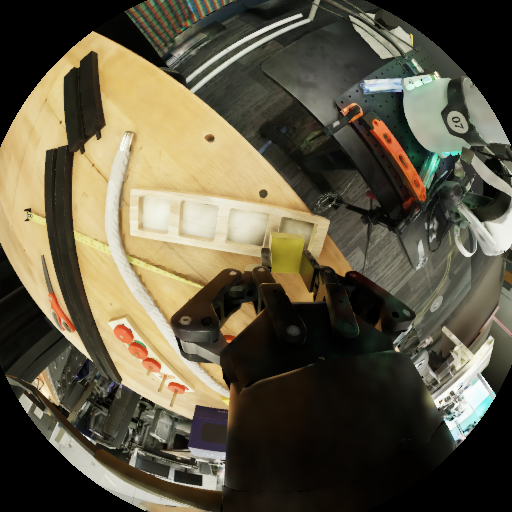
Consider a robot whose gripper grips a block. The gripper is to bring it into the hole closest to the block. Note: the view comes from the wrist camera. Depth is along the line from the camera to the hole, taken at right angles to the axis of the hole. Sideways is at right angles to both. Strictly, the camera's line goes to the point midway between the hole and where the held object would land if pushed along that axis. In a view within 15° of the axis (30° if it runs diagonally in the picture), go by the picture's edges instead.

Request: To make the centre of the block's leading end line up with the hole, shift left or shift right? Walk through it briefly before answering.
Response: Leading end at (283,249), hole at (296,238)
Gap along the axis ≈ 18.4 mm
Pushed straight in, it lands at (280,243)
Its miss has a component of 15.9 px left
Scale that way ≈ 0.98 px/mm
Offset = 15.9 / 0.98 = 16.2 mm
Answer: right
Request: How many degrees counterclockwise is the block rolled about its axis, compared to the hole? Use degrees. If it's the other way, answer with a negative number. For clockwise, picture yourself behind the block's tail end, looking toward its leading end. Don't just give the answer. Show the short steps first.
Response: Across its leading end, its midline runs from (268,248) to (297,250)
Matched to the hole, that would run from (268,247) to (297,252)
So it's rolled about 7° counterclockwise
Answer: +7
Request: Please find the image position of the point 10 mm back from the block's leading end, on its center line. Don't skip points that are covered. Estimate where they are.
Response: (285,253)
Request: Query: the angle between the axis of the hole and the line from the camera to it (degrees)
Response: 21
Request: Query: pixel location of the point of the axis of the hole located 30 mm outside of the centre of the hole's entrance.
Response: (303,248)
